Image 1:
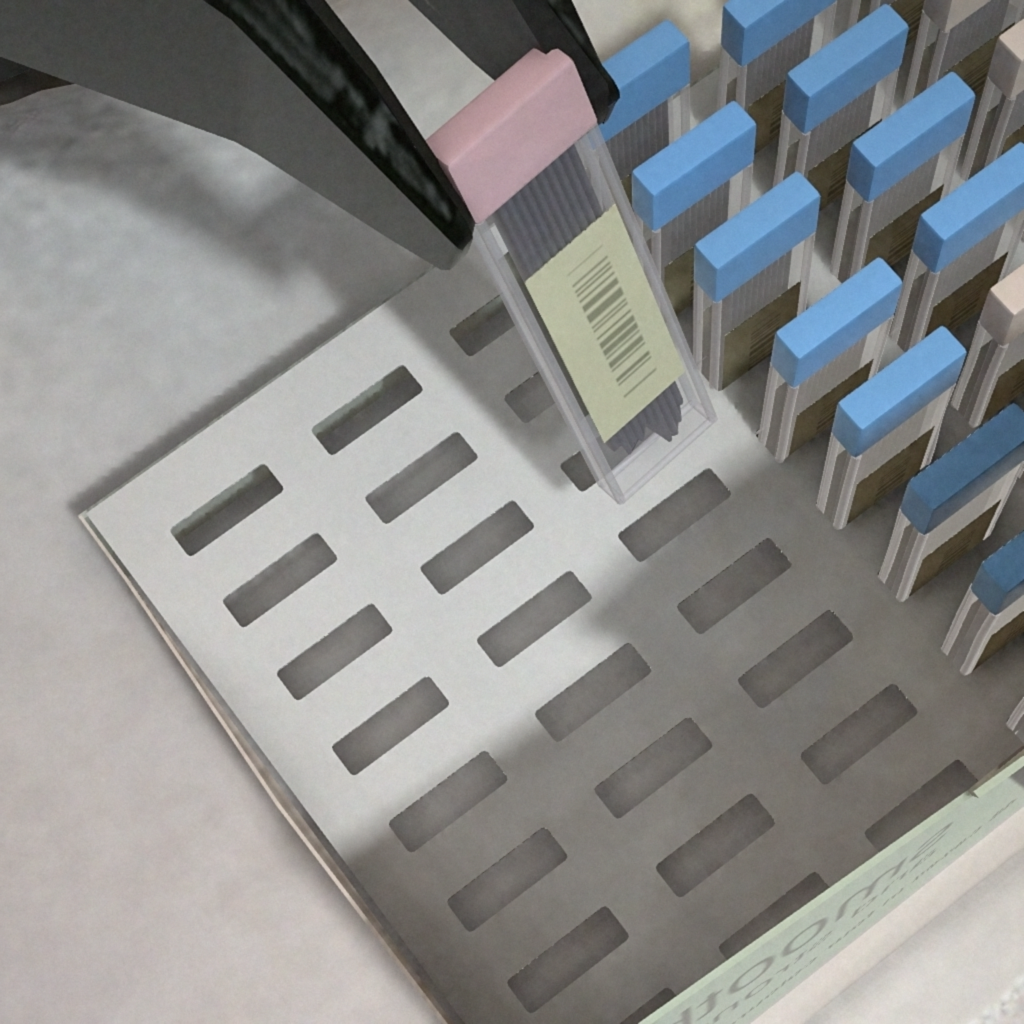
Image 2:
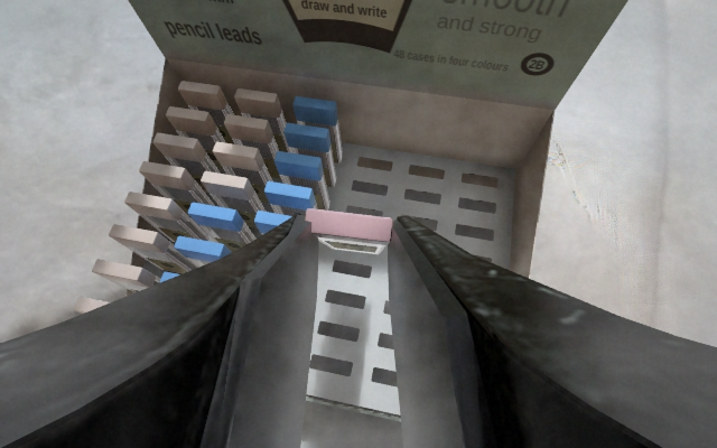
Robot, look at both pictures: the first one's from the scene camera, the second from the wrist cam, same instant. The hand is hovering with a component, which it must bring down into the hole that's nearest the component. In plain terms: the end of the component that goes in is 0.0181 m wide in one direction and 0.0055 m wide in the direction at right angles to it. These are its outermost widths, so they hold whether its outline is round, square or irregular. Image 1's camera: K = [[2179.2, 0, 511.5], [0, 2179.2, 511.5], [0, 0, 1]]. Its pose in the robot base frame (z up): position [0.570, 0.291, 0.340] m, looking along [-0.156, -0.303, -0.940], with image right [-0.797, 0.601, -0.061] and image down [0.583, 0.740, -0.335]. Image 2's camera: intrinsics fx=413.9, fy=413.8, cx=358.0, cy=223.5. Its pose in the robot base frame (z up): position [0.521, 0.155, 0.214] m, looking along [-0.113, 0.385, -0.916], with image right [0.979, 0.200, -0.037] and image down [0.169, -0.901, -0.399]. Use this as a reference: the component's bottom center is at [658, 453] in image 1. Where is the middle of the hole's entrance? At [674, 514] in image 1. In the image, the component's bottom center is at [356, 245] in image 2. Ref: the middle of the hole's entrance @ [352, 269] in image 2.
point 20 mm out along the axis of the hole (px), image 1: [675, 466]
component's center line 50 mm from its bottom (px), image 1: [556, 232]
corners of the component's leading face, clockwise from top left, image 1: [596, 486], [694, 399], [720, 420], [621, 509]
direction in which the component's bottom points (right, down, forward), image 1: [0.29, 0.49, 0.82]
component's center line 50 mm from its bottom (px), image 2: [352, 234]
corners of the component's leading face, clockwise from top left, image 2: [334, 235], [380, 241], [379, 254], [332, 249]
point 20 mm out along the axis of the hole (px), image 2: [349, 254]
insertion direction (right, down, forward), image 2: [0.04, 0.40, 0.92]
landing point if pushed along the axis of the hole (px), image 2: [359, 269]
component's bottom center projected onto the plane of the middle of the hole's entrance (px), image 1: [658, 529]
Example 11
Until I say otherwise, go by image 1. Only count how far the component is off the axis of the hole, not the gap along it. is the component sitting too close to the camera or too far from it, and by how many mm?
too close to the camera, 2 mm
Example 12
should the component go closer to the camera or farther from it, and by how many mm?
farther from the camera, 2 mm
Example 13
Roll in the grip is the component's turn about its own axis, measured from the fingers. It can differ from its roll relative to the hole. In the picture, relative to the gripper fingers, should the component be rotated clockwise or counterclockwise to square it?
It should be rotated counterclockwise.
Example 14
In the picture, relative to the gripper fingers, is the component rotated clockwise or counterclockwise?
It's rotated clockwise.
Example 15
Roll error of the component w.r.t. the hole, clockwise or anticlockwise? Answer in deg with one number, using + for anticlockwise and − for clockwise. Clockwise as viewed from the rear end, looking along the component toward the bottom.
4.1
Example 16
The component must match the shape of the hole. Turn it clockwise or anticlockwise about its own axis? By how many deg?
clockwise, 4.1°
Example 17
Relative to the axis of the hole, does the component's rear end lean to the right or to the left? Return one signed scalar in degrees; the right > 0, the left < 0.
-13.9
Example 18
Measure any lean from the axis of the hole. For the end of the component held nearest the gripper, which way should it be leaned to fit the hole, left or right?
right
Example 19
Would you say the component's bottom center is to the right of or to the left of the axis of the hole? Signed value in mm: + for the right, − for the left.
-2
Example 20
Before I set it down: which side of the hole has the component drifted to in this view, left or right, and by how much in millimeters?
Left, 2 millimeters
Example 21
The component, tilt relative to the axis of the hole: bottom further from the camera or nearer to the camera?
nearer
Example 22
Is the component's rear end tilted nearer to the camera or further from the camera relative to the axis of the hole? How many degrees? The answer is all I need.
further, 10.5°
